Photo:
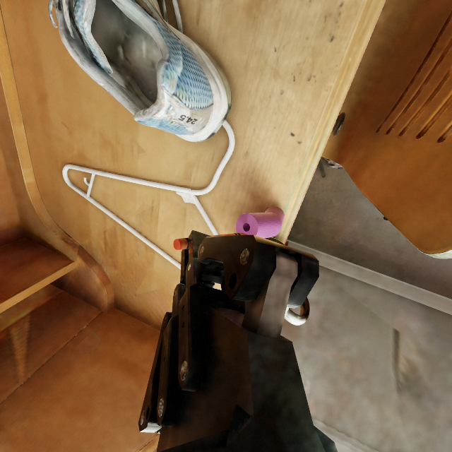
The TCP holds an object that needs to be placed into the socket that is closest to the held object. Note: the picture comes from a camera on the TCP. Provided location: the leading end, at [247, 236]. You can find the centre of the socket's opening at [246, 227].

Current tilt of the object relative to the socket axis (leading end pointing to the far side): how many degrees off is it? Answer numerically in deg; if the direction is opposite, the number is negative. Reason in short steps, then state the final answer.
If it were straight, the object would be seen about 37° from end-on
It's seen about 35° from end-on
Its rear end leans 37 - 35 = 2° to the near side, so its leading end points to the far side
Answer: 2
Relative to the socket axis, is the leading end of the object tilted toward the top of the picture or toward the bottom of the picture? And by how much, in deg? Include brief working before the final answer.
Leading end at [247, 236]
50 mm back along its center line: [213, 240]
If it were straight, that would be at [212, 241]
The difference has a component of 1.2 px toward the top of the picture
At about 1.18 px/mm, that's 1.2 / 1.18 = 1.0 mm
Its rear end leans asin(1.0 / 50) = 1° that way, so its leading end points toward the bottom of the picture
Answer: Down, 1°
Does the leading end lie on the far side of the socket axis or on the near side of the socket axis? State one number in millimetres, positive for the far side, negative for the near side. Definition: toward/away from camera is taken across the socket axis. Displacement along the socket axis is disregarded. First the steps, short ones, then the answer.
Leading end at [247, 236], socket at [246, 227]
Gap along the axis ≈ 3.6 mm
Pushed straight in, it lands at [249, 235]
Its miss has a component of 2.0 px to the near side
Scale that way ≈ 0.78 px/mm
Offset = 2.0 / 0.78 = 2.6 mm
Answer: -2.6
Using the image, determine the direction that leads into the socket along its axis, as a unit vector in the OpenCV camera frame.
[0.67, -0.06, 0.74]
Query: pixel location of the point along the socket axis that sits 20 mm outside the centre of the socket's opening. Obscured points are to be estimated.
[234, 228]
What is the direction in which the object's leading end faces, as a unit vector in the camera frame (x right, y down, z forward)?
[0.64, -0.03, 0.77]
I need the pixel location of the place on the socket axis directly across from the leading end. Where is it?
[244, 227]
